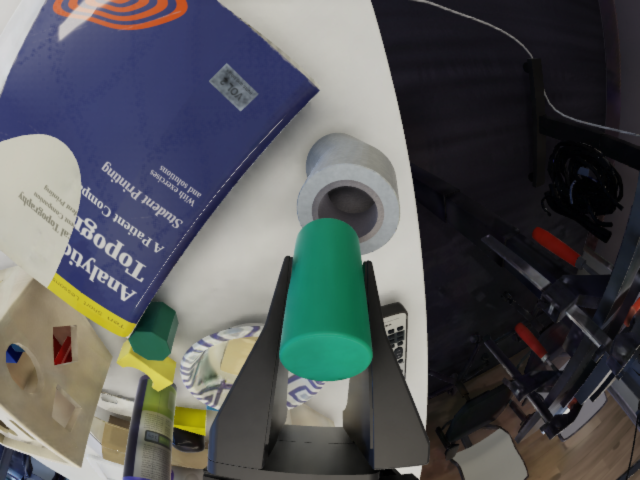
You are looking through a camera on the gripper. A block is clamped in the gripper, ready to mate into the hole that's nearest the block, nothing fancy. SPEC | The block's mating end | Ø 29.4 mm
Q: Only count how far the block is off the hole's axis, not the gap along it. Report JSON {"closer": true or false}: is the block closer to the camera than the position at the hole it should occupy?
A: {"closer": false}
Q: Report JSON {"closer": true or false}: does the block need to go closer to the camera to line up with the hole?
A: {"closer": true}
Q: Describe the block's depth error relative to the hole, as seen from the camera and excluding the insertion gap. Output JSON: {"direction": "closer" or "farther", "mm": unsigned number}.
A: {"direction": "farther", "mm": 5.7}
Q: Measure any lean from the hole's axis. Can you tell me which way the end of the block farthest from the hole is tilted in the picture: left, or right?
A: Right
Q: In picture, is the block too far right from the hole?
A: No
